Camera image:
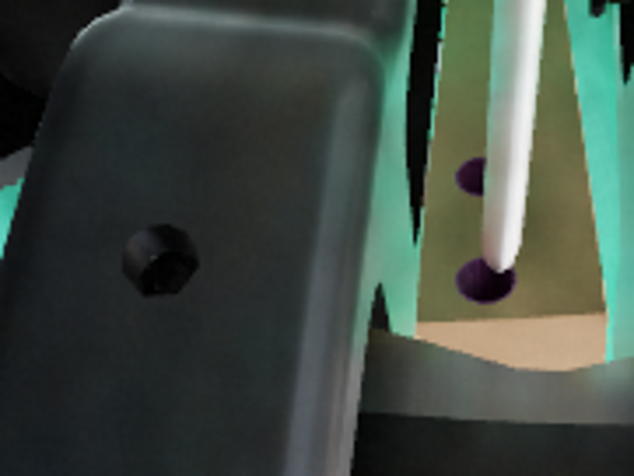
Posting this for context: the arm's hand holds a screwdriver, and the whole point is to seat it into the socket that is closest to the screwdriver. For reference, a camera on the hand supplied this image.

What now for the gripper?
Tilt the screwdriver's tail end 4° to the left and 7° away from the viewer, pivoting on its leading end. Move the screwdriver 2.0 mm to the left. Then guide it straight in.
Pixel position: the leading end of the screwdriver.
(498, 269)
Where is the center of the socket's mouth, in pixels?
(486, 280)
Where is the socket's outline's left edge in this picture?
(458, 281)
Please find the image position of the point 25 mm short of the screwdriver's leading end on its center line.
(506, 175)
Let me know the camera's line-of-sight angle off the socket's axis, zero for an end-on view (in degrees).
38
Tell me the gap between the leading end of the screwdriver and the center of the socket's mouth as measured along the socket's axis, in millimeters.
2.7
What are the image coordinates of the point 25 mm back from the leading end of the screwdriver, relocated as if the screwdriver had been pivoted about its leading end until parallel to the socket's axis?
(492, 158)
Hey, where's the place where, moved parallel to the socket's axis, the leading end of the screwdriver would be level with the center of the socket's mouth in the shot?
(499, 279)
